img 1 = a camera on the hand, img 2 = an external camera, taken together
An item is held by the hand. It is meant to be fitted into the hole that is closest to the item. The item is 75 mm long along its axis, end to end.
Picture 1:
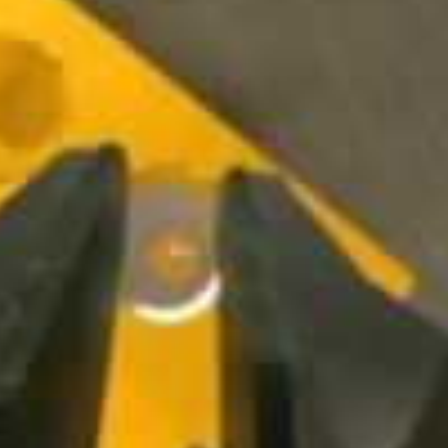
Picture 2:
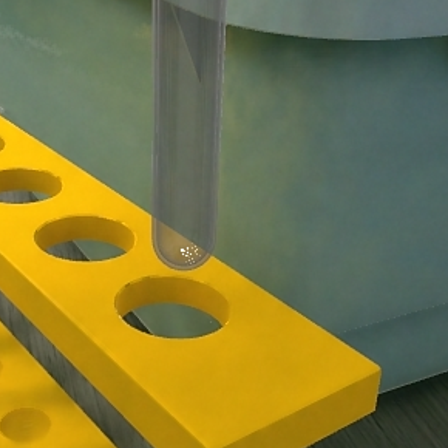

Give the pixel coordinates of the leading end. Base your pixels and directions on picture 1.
(177, 254)

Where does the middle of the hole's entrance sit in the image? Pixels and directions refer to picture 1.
(163, 239)

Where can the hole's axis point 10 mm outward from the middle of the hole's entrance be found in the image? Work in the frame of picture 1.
(166, 245)

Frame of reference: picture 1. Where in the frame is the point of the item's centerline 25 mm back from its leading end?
(174, 253)

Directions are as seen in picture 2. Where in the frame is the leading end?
(183, 268)

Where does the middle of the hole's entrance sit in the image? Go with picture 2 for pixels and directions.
(173, 304)

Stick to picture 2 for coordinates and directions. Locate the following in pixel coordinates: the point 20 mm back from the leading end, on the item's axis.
(185, 162)

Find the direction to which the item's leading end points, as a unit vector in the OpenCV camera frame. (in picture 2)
[0.00, 0.93, 0.37]

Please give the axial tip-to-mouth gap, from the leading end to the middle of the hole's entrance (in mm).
9.0 mm

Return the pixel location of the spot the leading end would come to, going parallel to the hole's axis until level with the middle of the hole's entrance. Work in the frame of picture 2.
(179, 309)

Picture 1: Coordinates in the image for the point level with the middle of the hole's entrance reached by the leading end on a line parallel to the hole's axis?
(173, 249)

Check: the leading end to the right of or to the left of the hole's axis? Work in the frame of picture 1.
Right

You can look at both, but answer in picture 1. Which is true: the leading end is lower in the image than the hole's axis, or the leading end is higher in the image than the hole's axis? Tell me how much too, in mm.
Lower, 1.4 mm

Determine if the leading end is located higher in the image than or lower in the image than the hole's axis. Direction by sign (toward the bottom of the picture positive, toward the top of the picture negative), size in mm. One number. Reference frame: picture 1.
1.4

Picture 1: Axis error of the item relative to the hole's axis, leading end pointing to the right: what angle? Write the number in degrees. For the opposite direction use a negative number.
4

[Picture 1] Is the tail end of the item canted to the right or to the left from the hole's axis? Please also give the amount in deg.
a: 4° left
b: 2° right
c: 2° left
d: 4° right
a

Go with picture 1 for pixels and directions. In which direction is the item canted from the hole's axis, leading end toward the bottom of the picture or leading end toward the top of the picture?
Down

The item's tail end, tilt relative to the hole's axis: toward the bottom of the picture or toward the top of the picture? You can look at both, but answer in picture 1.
Up
